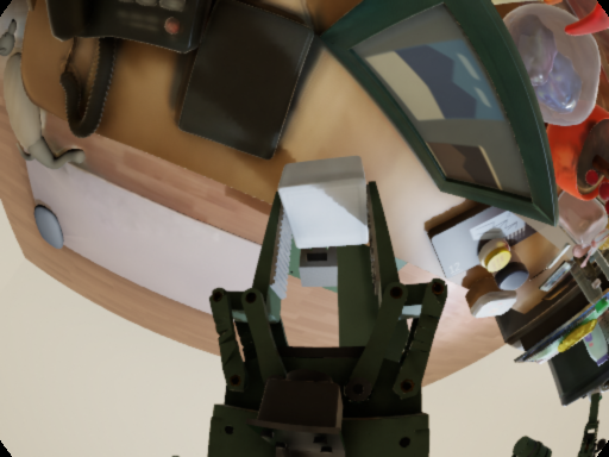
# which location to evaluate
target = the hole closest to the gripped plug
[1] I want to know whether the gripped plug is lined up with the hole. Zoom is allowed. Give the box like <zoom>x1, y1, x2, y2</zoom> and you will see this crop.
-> <zoom>240, 180, 360, 300</zoom>
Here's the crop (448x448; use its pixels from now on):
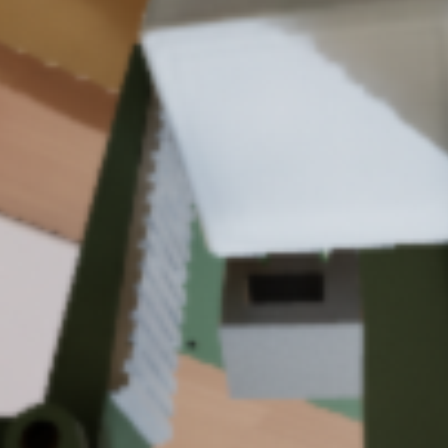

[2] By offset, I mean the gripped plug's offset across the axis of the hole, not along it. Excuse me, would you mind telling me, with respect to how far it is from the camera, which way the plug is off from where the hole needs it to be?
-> Too far from the camera

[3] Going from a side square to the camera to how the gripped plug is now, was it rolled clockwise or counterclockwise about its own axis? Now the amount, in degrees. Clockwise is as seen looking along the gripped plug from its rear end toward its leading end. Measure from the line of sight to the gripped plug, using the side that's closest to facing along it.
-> clockwise, 13°

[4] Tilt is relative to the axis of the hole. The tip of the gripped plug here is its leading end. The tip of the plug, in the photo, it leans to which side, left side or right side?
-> right

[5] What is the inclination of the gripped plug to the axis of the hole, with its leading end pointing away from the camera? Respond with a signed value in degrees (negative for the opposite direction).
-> 4

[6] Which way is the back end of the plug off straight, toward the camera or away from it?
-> Toward the camera, by 4°.

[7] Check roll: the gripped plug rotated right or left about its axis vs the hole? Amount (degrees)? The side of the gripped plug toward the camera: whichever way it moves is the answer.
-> left, 3°

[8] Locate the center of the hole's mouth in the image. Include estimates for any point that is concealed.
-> (284, 288)

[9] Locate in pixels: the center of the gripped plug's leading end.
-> (295, 252)

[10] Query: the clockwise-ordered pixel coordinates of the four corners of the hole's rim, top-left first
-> (246, 274), (323, 272), (323, 302), (244, 304)

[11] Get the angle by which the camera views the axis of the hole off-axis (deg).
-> 44°

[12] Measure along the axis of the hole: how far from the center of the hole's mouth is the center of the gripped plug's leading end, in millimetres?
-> 8.0 mm

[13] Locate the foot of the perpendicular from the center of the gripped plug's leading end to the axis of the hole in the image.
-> (282, 261)

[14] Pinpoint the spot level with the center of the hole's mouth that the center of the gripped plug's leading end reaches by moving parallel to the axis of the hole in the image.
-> (297, 279)
